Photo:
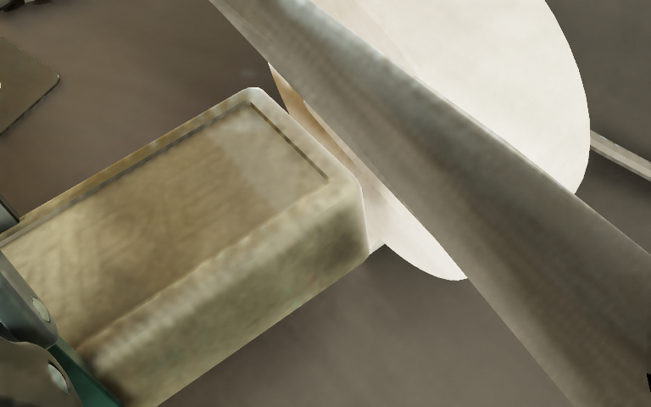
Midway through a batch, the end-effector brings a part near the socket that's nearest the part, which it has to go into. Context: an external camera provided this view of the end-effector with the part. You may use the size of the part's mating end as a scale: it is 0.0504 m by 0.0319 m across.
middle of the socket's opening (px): [355, 134]
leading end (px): [315, 165]
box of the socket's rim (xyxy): [300, 37, 424, 225]
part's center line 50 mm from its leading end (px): [155, 267]
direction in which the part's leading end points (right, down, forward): [0.80, -0.53, 0.28]
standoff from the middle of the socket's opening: 13.9 mm
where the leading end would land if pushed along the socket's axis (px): [355, 139]
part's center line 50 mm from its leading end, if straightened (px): [156, 268]
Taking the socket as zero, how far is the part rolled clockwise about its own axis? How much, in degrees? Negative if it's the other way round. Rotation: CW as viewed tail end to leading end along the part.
-16
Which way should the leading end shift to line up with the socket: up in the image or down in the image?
up
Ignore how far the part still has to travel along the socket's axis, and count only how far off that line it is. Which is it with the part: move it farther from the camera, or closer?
Move it closer to the camera, 1.9 mm.
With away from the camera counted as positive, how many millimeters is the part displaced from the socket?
1.9 mm
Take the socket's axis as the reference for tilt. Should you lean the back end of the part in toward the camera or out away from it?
away
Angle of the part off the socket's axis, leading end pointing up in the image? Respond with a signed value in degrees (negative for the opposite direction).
-1
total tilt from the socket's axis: 2°
